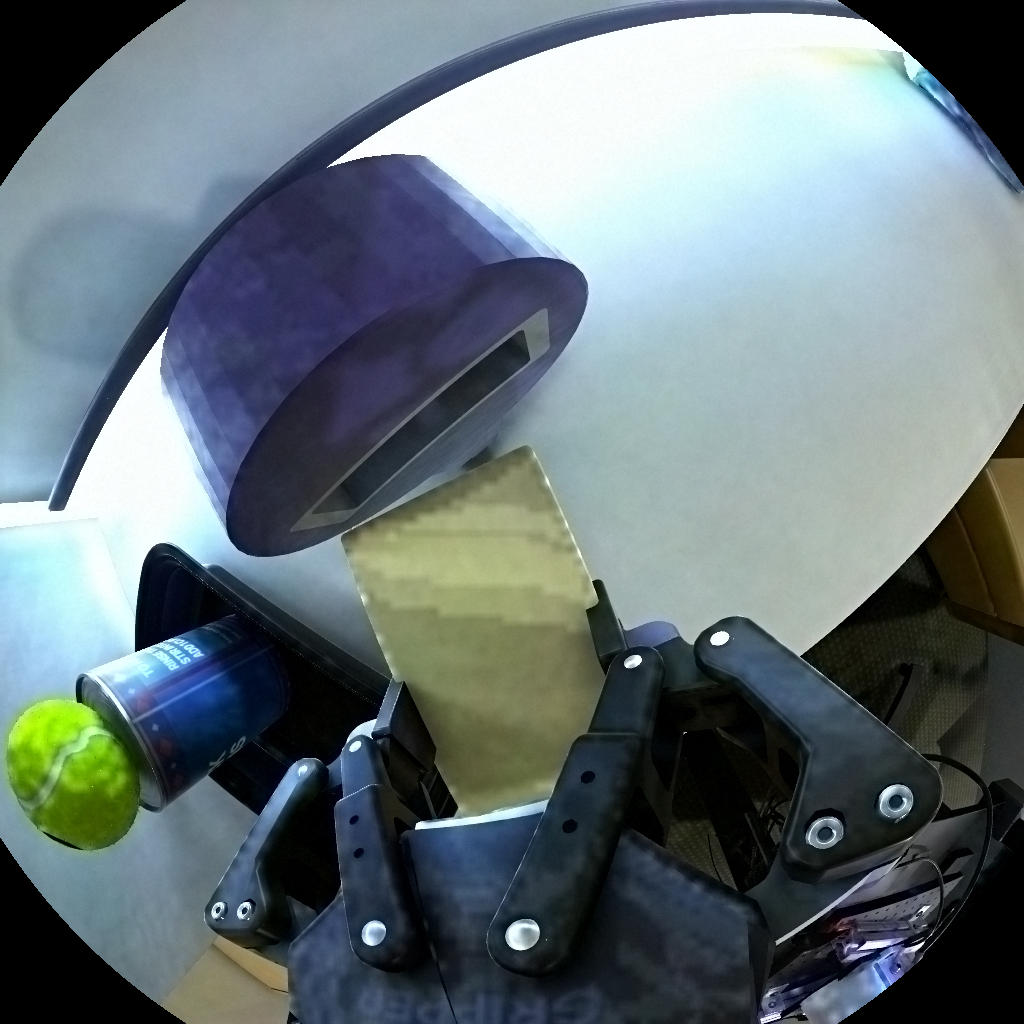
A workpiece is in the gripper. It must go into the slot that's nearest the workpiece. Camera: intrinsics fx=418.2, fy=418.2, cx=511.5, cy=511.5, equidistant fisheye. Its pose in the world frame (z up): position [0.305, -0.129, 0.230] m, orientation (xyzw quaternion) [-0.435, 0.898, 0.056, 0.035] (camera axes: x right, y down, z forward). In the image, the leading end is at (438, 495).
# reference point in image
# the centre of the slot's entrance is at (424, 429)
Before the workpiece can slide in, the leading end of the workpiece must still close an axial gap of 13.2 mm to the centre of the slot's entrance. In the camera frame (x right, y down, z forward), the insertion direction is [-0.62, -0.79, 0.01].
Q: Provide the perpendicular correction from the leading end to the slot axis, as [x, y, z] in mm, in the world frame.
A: [0.0, -13.1, 20.4]

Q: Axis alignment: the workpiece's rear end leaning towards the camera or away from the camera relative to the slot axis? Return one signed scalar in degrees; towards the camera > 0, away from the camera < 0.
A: 7

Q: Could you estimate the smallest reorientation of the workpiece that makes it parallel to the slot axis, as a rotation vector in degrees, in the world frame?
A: [0, -10, 14]

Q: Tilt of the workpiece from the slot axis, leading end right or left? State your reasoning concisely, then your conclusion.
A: Leading end at (438, 495)
50 mm back along its center line: (498, 642)
If it were straight, that would be at (535, 617)
The difference has a component of 42.0 px left
At about 3.15 px/mm, that's 42.0 / 3.15 = 13.3 mm
Its rear end leans asin(13.3 / 50) = 15° that way, so its leading end points right
So: right

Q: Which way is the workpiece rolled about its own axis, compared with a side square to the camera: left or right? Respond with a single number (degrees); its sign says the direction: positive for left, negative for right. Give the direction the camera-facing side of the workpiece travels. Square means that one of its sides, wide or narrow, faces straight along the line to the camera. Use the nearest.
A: 16

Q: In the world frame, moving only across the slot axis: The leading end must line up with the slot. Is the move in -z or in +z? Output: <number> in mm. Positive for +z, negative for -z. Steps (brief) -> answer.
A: Move right ≈ 8.4 mm, along [0.00, -0.98, -0.21]
Move away from the camera ≈ -22.7 mm, along [0.00, 0.21, -0.98]
z: 8.4 × -0.21 + -22.7 × -0.98 = 20.5 mm
So: 20.5

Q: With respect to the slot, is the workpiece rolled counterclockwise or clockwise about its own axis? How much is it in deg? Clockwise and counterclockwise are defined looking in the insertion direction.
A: 0°

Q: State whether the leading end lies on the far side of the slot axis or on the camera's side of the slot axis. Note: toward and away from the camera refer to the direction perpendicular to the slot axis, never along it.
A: far side

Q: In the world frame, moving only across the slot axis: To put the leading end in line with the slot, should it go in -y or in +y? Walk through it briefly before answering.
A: Move right ≈ 8.4 mm, along [0.00, -0.98, -0.21]
Move away from the camera ≈ -22.7 mm, along [0.00, 0.21, -0.98]
y: 8.4 × -0.98 + -22.7 × 0.21 = -13.0 mm
So: -y

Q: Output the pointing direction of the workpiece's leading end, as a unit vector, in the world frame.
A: [0.96, -0.24, -0.16]

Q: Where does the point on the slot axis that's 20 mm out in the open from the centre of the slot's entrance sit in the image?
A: (468, 487)

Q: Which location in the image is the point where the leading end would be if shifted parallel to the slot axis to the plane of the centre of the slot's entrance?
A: (414, 463)

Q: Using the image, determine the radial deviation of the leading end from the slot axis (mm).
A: 24.3
